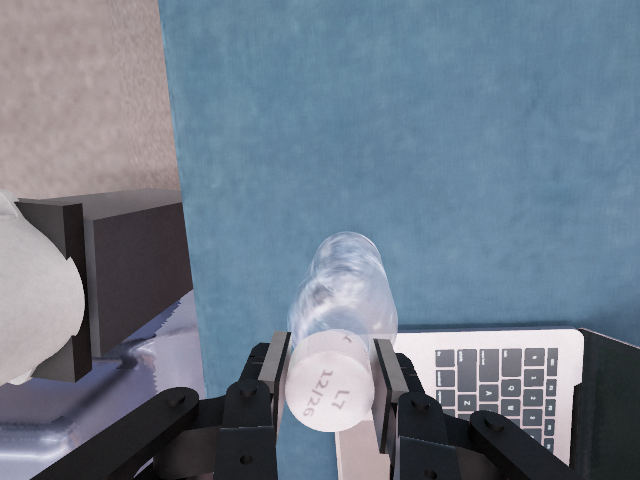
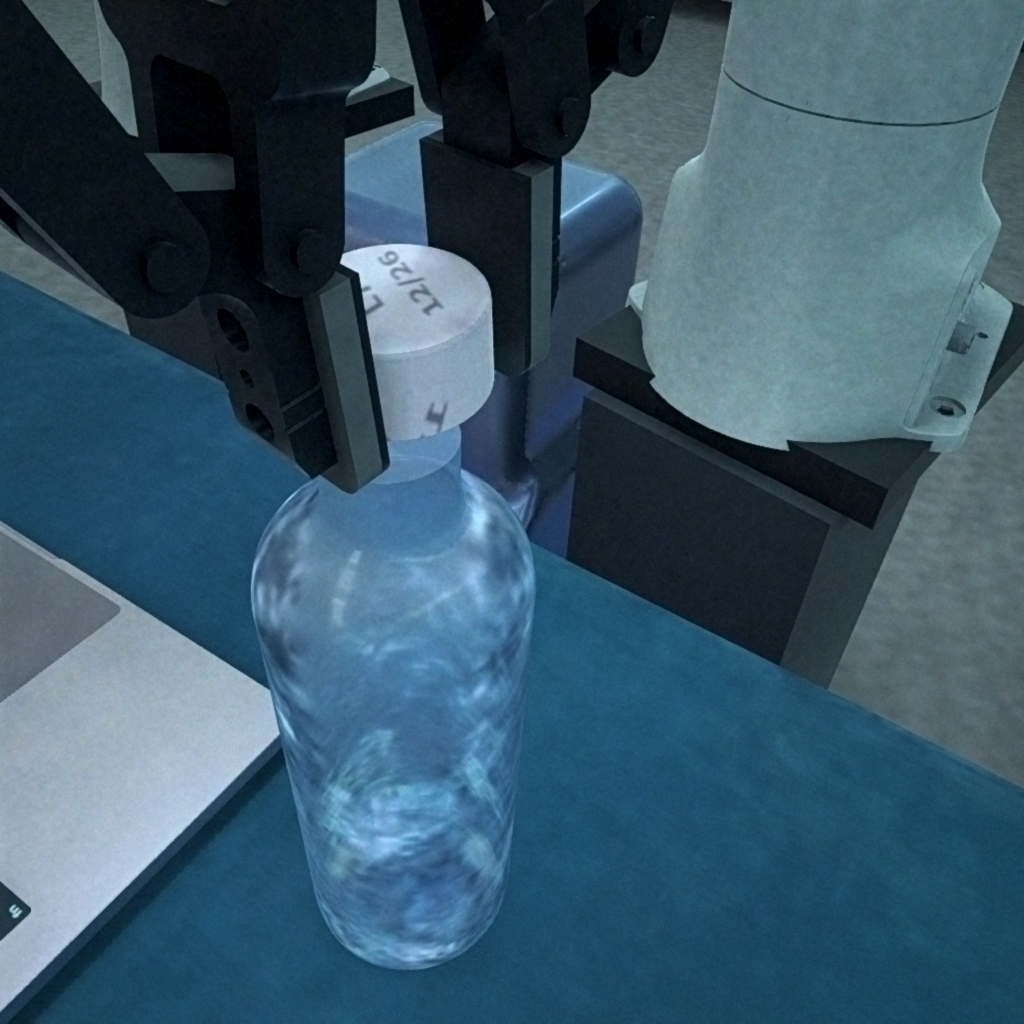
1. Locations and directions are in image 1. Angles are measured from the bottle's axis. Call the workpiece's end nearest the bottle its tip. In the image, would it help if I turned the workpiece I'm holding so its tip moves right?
Yes
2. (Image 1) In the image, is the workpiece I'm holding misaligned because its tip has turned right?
No
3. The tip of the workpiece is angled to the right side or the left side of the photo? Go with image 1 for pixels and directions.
It is angled to the left side.
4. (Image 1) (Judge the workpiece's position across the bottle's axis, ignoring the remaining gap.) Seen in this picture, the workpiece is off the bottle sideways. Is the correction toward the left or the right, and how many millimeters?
Toward the right, 3 mm
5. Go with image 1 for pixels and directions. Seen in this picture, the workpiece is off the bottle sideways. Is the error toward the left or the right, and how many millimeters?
Toward the left, 3 mm
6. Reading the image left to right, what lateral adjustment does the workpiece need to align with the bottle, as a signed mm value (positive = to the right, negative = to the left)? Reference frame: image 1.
+3 mm
